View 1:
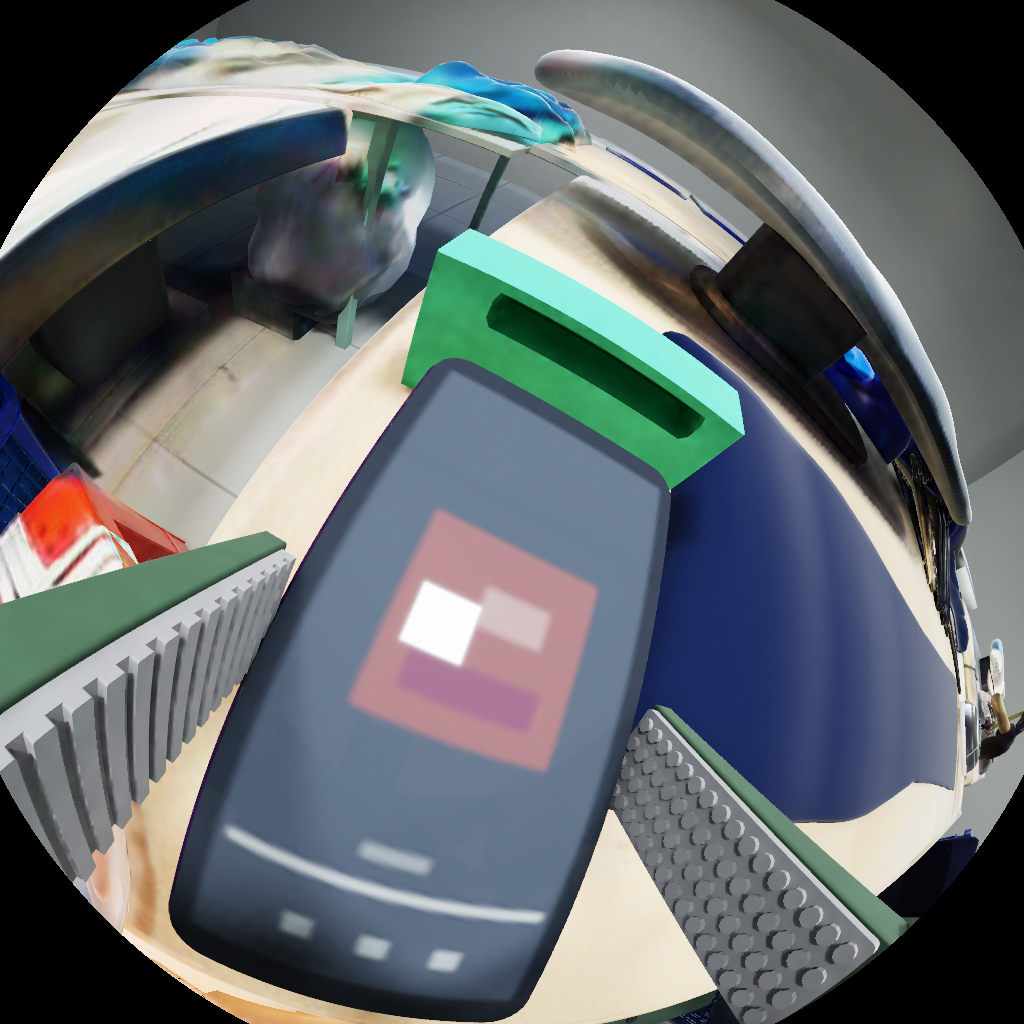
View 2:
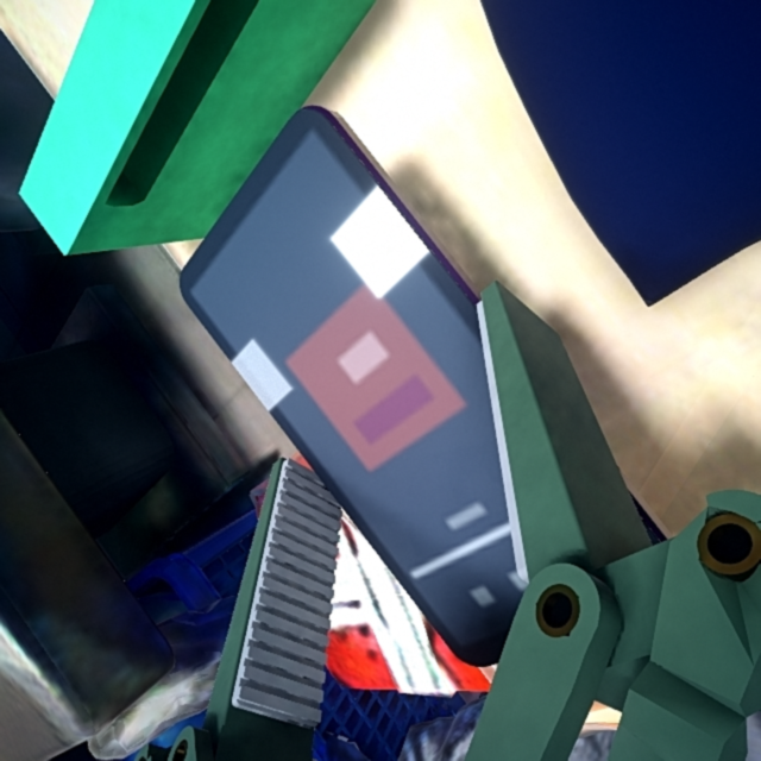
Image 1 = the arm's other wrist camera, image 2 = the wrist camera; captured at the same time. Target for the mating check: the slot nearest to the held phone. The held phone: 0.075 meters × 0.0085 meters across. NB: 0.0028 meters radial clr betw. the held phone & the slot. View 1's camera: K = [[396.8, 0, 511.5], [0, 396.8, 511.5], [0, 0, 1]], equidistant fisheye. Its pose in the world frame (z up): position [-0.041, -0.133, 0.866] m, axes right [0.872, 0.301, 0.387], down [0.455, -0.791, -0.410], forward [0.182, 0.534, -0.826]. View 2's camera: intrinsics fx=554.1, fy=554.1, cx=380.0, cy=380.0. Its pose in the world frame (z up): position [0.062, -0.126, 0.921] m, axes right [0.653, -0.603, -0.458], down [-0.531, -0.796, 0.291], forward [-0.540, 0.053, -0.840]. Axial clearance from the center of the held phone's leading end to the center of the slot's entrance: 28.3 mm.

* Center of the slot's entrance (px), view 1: (600, 368)
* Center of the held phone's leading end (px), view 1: (562, 420)
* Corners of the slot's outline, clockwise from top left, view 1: (497, 290), (708, 420), (682, 442), (482, 324)
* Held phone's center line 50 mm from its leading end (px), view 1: (504, 583)
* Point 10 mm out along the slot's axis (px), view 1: (595, 386)
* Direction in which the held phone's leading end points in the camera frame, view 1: [0.31, -0.80, 0.52]
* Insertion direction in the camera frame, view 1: [0.30, -0.79, 0.53]
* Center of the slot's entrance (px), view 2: (179, 102)
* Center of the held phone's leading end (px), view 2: (237, 198)
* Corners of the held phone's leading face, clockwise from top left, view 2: (296, 100), (315, 104), (192, 271), (173, 275)
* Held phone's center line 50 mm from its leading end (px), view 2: (346, 338)
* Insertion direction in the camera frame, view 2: [-0.60, -0.80, 0.05]
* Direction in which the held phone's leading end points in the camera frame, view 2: [-0.61, -0.79, 0.04]
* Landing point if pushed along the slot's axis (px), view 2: (178, 120)
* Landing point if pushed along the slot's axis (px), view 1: (581, 365)

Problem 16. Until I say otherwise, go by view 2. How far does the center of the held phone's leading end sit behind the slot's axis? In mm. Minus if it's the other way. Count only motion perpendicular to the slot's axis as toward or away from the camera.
5.5

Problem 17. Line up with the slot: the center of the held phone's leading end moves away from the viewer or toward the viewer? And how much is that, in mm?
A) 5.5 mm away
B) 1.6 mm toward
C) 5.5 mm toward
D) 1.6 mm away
C

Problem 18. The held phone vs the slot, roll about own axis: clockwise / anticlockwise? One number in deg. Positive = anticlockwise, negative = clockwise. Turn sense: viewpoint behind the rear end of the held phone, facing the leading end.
-1

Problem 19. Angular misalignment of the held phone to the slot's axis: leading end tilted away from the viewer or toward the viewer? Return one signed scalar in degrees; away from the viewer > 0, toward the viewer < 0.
-1

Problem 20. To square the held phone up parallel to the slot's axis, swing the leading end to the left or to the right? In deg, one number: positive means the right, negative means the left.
1

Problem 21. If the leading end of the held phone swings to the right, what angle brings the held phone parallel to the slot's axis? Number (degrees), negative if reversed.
1
